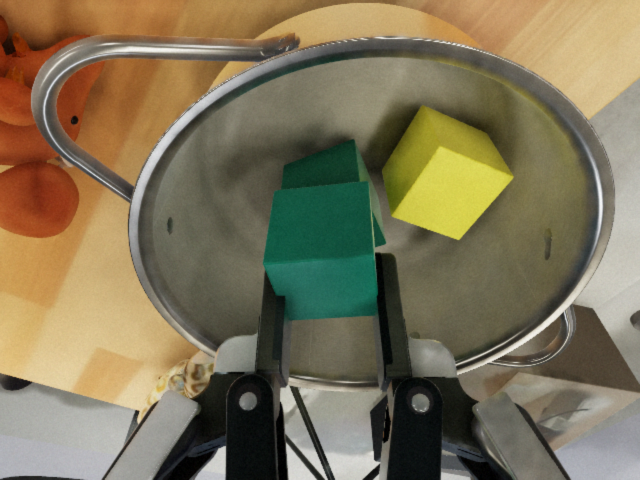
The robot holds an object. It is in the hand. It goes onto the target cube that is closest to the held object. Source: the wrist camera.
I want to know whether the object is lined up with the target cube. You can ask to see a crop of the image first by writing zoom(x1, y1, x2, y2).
zoom(180, 100, 420, 340)
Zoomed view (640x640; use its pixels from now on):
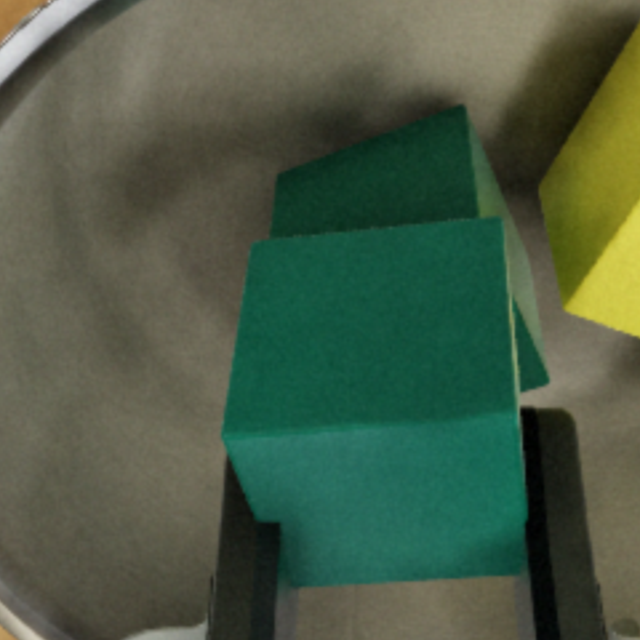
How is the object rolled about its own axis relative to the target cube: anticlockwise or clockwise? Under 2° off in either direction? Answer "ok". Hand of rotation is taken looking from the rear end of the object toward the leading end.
clockwise
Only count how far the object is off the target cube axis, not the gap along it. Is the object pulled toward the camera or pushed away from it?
pulled
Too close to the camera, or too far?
Too close.
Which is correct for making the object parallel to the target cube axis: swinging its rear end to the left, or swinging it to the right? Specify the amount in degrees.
2° right
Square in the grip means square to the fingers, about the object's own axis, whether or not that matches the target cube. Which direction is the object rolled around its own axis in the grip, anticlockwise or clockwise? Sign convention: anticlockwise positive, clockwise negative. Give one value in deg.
7
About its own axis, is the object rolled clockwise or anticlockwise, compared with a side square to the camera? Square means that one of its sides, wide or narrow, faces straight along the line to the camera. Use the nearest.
anticlockwise
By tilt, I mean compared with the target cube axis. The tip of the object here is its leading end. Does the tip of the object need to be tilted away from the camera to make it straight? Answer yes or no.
yes
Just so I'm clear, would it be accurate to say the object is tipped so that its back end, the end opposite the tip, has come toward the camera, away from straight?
No
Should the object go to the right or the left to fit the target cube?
It should go to the right.
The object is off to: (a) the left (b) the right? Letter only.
a
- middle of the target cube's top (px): (410, 342)
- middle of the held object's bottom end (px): (392, 315)
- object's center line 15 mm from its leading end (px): (390, 408)
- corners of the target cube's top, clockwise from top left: (258, 296), (480, 218), (552, 386), (352, 446)
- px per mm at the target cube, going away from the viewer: 5.8
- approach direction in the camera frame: [0.00, -0.67, 0.74]
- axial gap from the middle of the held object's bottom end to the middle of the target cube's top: 3.3 mm
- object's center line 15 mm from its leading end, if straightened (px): (394, 399)
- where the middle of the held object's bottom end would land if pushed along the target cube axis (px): (392, 299)
